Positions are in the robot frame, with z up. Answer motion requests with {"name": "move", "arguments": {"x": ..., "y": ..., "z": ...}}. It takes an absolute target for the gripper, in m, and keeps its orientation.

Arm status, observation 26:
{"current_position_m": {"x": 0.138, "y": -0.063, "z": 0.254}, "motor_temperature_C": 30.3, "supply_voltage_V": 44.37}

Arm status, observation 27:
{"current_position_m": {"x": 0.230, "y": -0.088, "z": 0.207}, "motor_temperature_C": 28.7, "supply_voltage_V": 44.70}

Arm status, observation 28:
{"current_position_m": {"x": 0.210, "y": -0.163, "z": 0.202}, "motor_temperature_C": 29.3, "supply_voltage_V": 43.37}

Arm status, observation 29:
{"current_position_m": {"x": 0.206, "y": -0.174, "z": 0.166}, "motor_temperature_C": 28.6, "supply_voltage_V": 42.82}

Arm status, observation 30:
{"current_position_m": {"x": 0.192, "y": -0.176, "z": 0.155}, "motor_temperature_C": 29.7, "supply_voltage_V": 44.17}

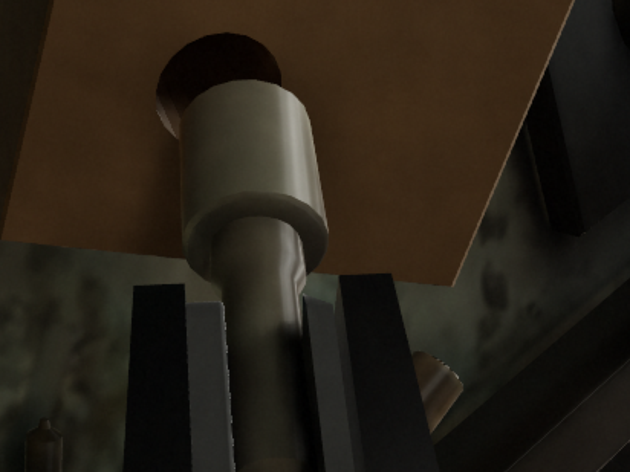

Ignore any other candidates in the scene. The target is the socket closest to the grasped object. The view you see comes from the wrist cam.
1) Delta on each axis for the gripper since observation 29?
{"x": -0.014, "y": -0.002, "z": -0.011}
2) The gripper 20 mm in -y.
{"name": "move", "arguments": {"x": 0.192, "y": -0.196, "z": 0.155}}
